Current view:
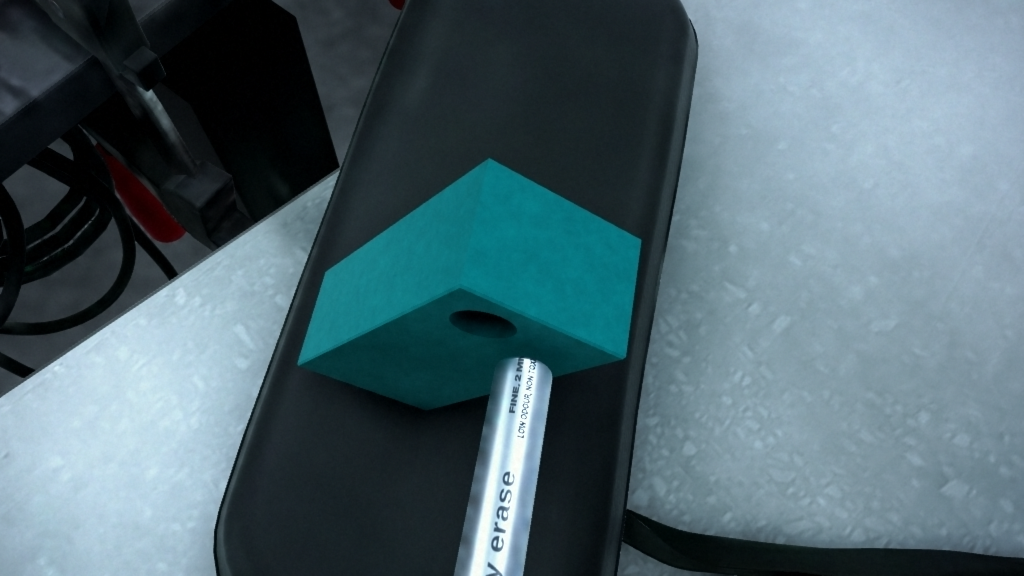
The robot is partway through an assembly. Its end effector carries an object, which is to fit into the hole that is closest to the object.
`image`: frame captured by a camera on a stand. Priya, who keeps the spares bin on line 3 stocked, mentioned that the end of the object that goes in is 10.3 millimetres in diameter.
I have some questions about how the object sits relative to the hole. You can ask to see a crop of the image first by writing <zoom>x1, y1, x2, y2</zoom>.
<zoom>330, 236, 670, 576</zoom>
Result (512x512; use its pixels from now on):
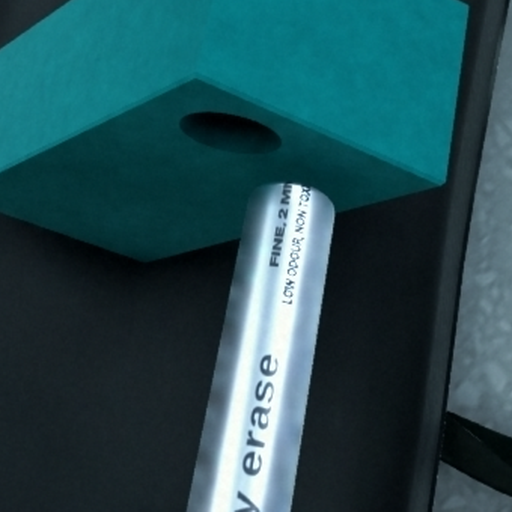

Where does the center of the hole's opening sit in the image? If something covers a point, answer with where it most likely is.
x=230, y=133

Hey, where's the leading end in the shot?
x=292, y=201

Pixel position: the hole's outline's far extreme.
x=228, y=151

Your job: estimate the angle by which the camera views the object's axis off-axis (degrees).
60.5°

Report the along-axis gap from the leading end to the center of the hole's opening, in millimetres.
6 mm

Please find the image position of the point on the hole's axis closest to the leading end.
x=220, y=178

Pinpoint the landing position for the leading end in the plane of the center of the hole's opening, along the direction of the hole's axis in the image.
x=300, y=156

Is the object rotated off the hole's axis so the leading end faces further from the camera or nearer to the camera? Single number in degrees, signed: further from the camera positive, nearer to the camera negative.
11.3

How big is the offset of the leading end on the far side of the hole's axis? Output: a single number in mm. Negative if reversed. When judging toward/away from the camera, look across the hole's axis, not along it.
3
